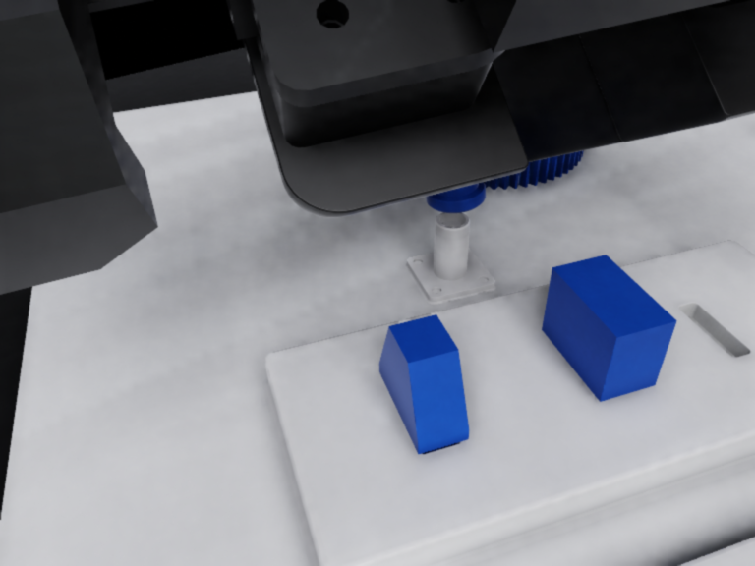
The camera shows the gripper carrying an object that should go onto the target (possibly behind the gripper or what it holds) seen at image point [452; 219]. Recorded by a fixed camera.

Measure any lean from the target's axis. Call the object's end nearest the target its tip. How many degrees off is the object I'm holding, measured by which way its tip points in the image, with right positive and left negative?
5°

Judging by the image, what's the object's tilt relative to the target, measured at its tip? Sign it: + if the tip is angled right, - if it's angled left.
5°

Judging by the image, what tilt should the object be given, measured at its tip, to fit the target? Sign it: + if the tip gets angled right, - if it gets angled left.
-5°

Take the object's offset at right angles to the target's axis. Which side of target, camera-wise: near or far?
Far.

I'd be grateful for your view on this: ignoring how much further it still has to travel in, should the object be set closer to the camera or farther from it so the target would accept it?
closer

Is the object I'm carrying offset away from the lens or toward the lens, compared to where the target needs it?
It's offset away from the lens.
